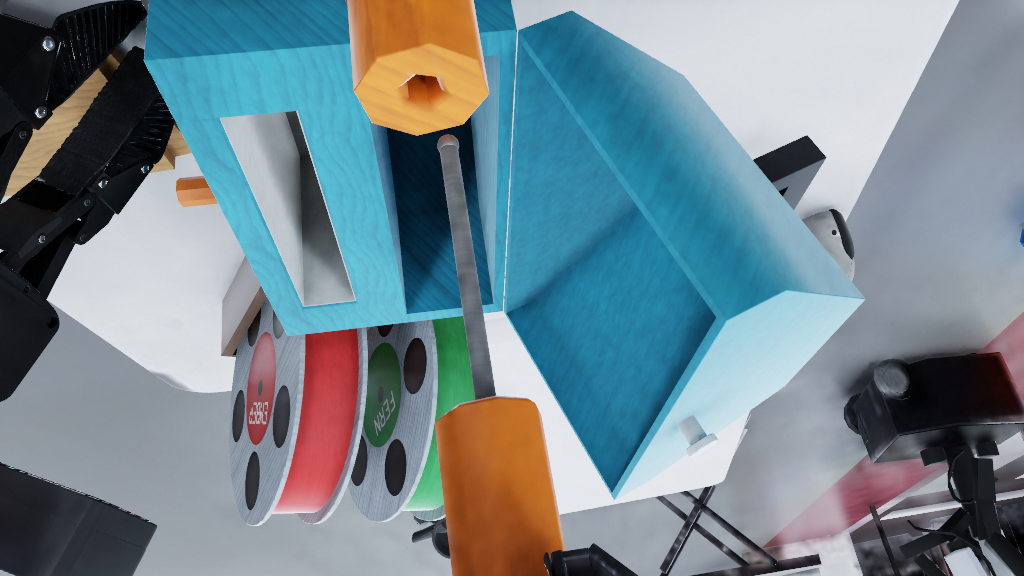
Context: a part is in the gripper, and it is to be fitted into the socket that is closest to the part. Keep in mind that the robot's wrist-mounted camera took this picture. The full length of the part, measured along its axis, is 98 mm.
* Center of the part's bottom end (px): [446, 136]
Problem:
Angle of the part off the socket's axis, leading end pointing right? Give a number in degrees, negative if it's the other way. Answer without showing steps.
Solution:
-0.7
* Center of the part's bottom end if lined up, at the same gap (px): [429, 148]
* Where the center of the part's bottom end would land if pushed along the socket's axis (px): [439, 81]
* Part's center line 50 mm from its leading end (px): [489, 425]
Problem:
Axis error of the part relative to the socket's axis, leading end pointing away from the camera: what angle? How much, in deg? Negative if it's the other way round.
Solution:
-0.3
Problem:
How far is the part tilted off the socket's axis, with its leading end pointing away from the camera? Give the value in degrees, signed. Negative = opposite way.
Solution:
-0.3
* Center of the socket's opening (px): [423, 93]
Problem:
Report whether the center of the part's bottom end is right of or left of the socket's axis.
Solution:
Right
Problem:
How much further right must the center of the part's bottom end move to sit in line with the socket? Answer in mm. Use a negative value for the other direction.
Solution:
-3.1
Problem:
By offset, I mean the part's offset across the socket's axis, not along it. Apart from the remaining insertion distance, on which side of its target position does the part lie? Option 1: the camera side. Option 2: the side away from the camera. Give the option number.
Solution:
1
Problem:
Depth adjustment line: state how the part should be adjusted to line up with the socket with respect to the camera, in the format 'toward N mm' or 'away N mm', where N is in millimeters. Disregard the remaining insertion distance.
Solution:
away 2.6 mm
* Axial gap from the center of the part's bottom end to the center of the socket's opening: 11.9 mm
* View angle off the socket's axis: 48.9 deg
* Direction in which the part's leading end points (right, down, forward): [-0.15, -0.88, 0.45]
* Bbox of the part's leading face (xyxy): [436, 130, 457, 143]
